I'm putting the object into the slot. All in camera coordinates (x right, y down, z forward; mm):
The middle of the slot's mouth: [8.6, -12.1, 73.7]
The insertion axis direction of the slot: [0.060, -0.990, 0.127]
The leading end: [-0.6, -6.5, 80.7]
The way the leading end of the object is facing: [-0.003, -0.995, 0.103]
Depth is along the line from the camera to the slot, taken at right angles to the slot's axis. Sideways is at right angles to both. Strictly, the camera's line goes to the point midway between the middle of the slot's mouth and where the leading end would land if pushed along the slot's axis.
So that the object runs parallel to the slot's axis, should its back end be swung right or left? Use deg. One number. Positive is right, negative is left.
-4
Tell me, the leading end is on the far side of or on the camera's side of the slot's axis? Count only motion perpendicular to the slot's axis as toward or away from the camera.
far side
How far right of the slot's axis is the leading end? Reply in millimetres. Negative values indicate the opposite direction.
-9.2
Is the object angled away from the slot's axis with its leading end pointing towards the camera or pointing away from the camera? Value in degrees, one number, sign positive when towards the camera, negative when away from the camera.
2
